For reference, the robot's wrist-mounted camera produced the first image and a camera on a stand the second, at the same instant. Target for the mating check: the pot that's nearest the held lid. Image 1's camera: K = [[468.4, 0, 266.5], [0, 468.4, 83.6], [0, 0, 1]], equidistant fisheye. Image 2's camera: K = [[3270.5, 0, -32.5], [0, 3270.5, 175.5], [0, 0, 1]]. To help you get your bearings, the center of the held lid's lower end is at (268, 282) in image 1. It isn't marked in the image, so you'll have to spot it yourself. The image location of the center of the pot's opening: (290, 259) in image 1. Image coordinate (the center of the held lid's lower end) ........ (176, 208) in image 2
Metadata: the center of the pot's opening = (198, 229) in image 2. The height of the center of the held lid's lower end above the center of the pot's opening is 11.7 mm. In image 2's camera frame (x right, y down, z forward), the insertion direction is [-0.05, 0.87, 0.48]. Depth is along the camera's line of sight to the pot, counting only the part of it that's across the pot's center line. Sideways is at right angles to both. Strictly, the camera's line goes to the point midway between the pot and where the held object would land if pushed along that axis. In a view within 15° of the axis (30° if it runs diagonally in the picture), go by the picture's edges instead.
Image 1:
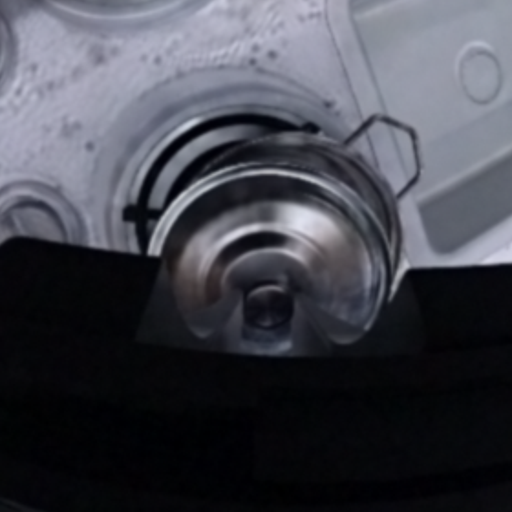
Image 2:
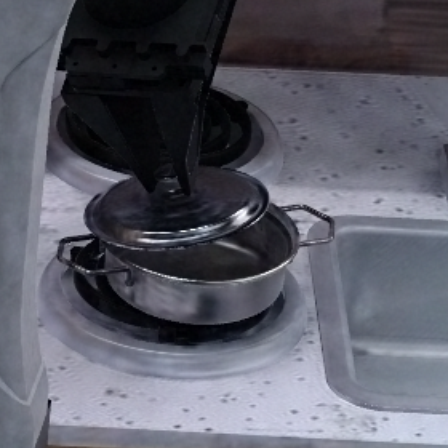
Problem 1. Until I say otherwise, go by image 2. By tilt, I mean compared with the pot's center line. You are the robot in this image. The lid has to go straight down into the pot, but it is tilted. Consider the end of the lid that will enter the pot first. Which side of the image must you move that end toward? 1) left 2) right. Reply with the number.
1
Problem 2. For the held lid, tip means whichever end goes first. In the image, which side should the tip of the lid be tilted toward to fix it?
Left
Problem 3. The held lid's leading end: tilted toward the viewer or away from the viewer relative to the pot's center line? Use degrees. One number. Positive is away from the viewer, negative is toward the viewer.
-3
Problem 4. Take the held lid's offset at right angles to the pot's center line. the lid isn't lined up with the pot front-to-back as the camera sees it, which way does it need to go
back, away from the camera
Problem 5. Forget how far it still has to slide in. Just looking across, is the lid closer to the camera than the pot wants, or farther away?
closer
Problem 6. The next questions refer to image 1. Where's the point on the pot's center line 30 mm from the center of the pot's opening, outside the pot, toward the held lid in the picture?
(311, 287)
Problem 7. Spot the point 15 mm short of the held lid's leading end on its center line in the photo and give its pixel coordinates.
(268, 299)
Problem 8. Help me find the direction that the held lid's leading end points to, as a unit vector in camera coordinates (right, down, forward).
[0.02, 0.03, 1.00]
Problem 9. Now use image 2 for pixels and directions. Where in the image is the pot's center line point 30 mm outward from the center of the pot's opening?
(203, 176)
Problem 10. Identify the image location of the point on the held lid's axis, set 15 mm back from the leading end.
(173, 180)
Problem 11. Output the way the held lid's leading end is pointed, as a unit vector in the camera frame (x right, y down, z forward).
[0.14, 0.90, 0.42]
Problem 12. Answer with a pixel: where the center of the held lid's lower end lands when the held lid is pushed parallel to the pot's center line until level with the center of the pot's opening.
(174, 229)
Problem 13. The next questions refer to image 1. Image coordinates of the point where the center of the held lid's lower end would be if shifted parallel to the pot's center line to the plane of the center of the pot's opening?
(263, 271)
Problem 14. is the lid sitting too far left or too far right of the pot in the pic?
too far left
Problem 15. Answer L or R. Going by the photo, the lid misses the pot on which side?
L
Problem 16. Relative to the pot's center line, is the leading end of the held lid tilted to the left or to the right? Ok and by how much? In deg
Right, 10°
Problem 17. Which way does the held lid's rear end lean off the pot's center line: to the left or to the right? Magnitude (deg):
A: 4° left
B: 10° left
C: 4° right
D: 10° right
B
